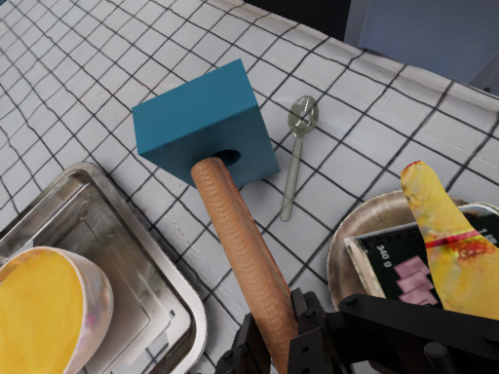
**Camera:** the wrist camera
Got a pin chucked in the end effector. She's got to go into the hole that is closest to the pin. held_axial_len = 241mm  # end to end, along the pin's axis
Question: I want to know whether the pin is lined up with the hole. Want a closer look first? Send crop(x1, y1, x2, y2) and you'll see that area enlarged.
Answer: crop(150, 120, 310, 280)
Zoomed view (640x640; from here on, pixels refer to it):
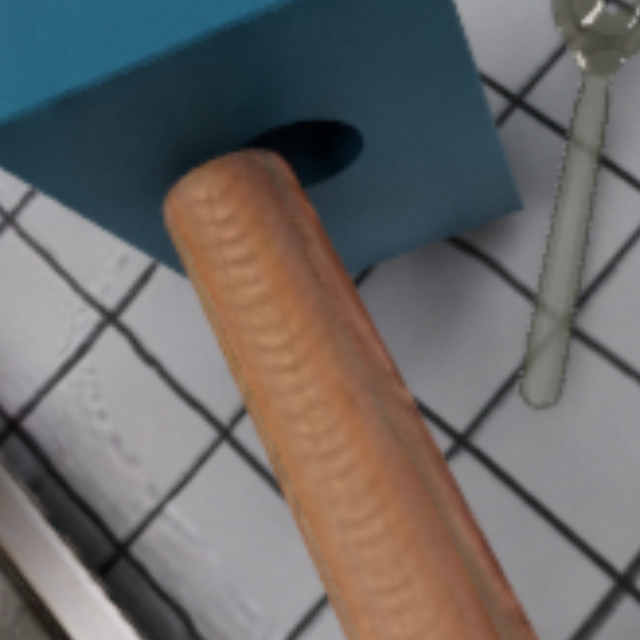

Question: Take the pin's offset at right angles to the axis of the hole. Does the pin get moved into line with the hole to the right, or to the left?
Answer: right

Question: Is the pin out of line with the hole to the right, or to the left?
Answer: left
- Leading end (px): (224, 186)
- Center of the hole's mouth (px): (295, 158)
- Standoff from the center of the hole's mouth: 1.7 mm
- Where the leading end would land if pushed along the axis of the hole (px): (222, 178)
